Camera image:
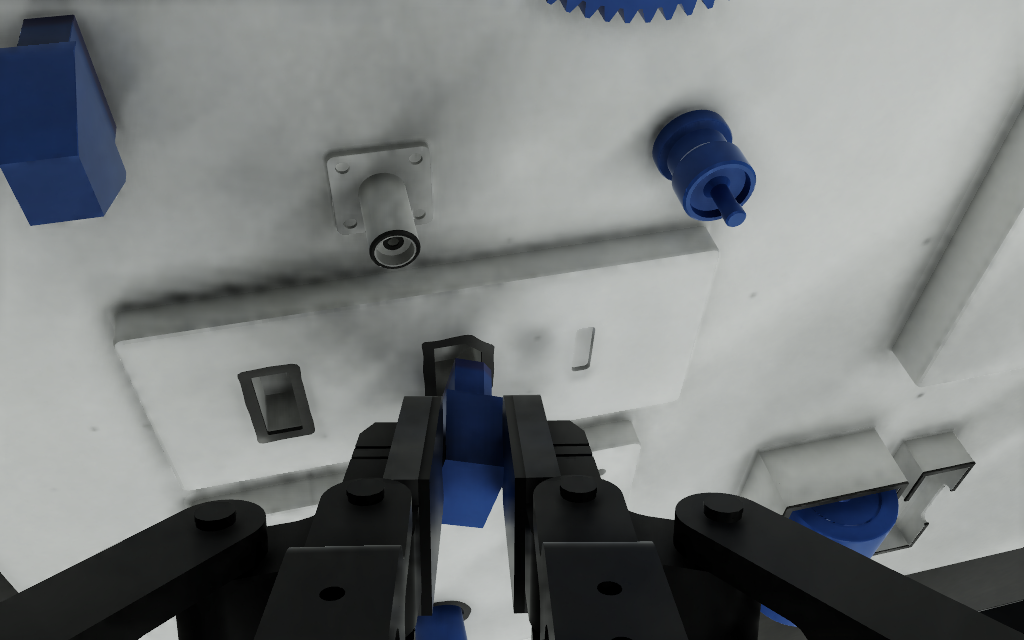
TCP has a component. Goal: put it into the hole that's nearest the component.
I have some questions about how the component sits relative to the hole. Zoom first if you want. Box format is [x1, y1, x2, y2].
[340, 310, 600, 570]
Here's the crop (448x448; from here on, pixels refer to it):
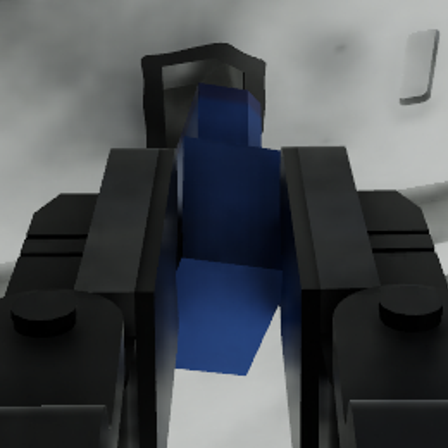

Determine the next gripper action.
Tilt the component's back end 11° to the right and 4° further from the camera, pivoting on its leading end. Shift the component 0.6 mm to the left and 0.6 mm nearer to the camera. Then push it straight in.

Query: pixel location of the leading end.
[215, 132]

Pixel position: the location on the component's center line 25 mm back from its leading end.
[215, 307]

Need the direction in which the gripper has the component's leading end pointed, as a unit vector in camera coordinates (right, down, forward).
[-0.04, -0.71, 0.70]

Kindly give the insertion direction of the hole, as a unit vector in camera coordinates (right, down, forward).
[-0.24, -0.72, 0.65]

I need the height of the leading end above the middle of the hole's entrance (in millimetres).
3.4 mm

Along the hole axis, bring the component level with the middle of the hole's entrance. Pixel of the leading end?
[210, 110]

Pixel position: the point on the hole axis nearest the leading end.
[210, 130]

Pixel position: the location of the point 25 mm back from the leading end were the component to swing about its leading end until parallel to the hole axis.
[261, 307]
